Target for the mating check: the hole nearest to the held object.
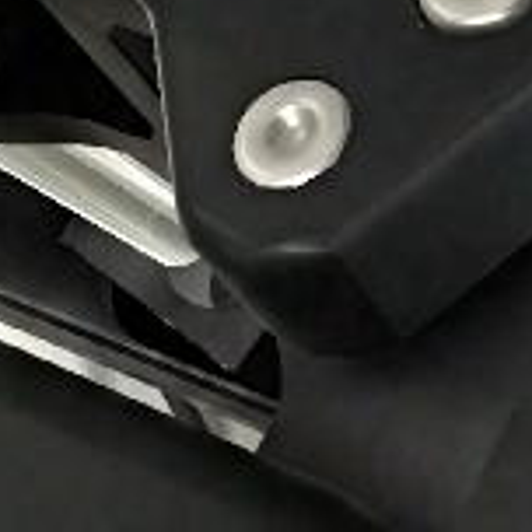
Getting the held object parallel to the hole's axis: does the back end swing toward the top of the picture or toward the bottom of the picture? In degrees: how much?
up, 1°

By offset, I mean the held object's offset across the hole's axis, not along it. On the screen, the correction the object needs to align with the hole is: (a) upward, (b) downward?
(b) downward

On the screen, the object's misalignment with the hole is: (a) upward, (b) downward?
(a) upward

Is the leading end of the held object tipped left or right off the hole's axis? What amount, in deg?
0°

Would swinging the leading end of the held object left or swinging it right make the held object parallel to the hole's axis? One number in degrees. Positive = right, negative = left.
0
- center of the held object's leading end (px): (178,231)
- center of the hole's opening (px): (213,257)
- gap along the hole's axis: 0.1 mm
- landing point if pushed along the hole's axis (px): (178,231)
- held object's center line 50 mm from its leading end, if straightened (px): (50,145)
